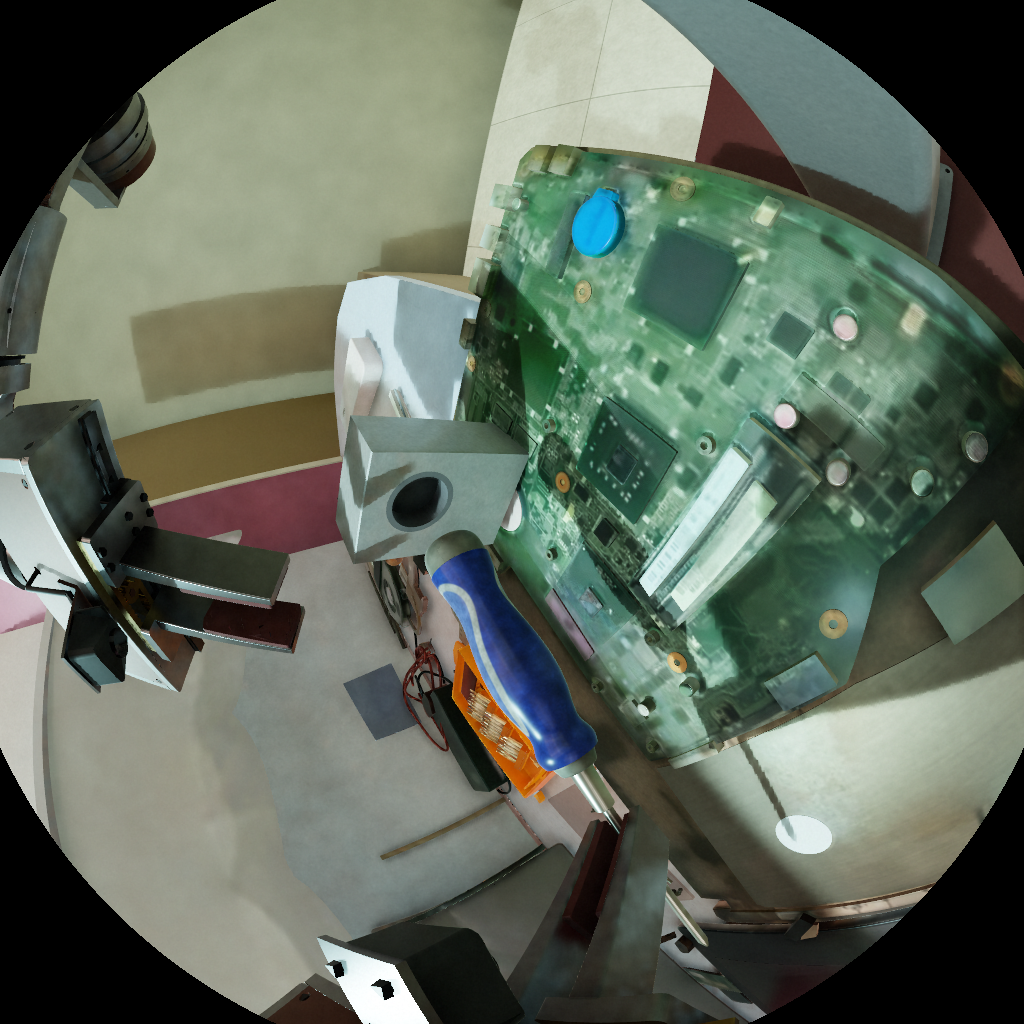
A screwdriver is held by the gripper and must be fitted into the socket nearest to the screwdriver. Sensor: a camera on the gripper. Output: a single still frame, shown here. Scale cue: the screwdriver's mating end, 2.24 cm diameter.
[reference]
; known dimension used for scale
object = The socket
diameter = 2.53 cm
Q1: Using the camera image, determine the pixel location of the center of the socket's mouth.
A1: (420, 503)

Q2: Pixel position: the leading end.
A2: (445, 539)

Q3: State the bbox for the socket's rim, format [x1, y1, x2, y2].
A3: [392, 477, 447, 527]

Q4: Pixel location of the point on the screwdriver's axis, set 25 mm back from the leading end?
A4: (477, 597)

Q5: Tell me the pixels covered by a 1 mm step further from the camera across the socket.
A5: 1.7

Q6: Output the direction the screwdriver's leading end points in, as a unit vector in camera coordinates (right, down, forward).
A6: [-0.50, -0.78, 0.39]

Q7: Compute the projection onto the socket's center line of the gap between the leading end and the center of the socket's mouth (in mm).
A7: 23.4

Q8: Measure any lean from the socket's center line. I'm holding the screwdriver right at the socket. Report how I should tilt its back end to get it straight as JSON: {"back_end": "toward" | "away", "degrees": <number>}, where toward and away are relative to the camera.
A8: {"back_end": "toward", "degrees": 14}

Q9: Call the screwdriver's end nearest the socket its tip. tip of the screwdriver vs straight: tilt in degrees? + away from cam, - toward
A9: -14°

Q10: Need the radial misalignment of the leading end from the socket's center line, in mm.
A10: 0.1
